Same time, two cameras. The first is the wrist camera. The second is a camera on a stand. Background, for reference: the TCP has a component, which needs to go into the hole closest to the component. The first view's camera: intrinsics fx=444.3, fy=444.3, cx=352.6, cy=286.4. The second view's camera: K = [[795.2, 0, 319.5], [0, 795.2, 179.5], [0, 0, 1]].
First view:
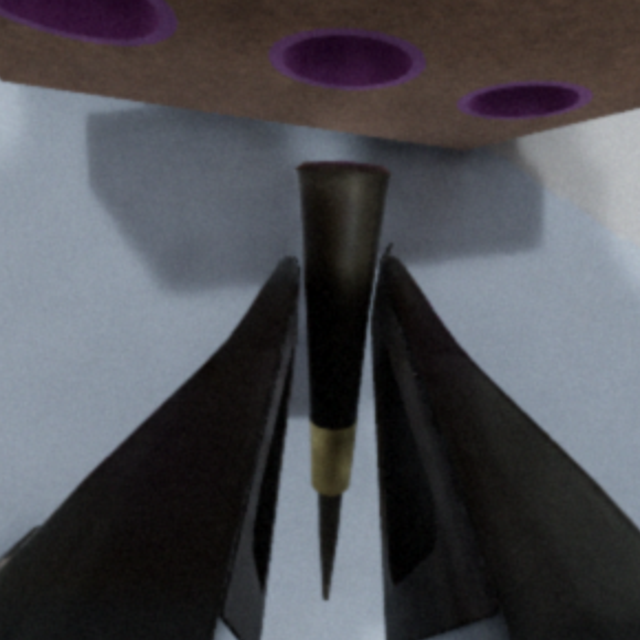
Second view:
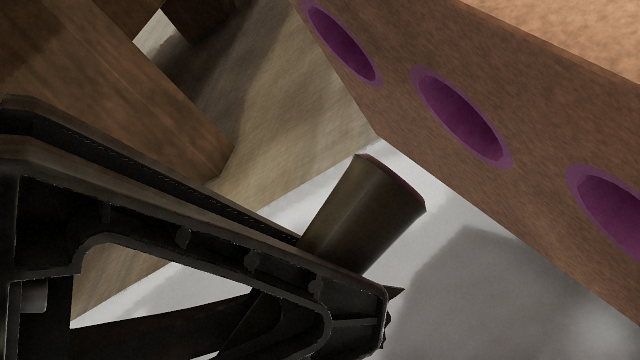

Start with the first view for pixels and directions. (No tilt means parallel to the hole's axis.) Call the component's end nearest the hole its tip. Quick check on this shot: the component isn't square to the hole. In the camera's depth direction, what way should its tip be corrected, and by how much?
Away from the camera, 8.1°
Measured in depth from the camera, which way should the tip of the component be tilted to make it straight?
Away from the camera
